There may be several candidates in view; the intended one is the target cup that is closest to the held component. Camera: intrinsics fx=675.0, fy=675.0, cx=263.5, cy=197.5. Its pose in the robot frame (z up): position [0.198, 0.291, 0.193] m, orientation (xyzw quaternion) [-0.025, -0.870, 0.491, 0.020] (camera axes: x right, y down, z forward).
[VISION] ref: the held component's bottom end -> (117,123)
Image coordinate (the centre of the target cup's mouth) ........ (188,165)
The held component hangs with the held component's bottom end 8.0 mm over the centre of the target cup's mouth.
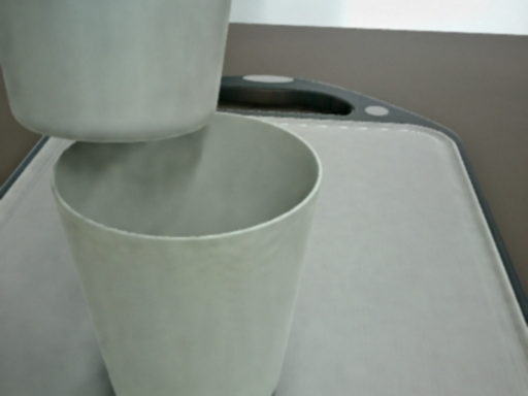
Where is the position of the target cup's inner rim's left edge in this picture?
(55,175)
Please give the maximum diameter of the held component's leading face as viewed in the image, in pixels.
187
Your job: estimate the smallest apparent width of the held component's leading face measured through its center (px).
39
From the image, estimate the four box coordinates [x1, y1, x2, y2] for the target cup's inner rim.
[55, 112, 316, 238]
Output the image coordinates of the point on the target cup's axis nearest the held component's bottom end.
(187,140)
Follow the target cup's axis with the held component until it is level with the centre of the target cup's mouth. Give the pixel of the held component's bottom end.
(120,147)
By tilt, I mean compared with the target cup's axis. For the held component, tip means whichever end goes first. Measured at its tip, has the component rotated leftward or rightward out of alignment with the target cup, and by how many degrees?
Leftward, 3.7°
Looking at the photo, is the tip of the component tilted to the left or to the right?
To the left.
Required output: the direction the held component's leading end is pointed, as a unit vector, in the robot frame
[0.04, 0.22, -0.98]
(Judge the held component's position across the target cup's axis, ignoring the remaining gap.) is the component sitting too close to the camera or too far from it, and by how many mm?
too far from the camera, 14.4 mm
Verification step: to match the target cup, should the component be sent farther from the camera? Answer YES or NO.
NO
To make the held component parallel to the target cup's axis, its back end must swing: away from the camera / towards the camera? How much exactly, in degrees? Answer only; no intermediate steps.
12.3° towards
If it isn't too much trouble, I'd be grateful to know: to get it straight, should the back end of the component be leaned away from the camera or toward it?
Toward
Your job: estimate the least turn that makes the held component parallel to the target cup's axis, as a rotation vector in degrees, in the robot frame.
[-13, 2, 0]
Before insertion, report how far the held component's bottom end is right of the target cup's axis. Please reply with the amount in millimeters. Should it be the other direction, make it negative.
-19.4
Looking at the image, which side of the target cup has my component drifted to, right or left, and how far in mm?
Left, 19.4 mm
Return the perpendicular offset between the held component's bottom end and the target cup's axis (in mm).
24.2
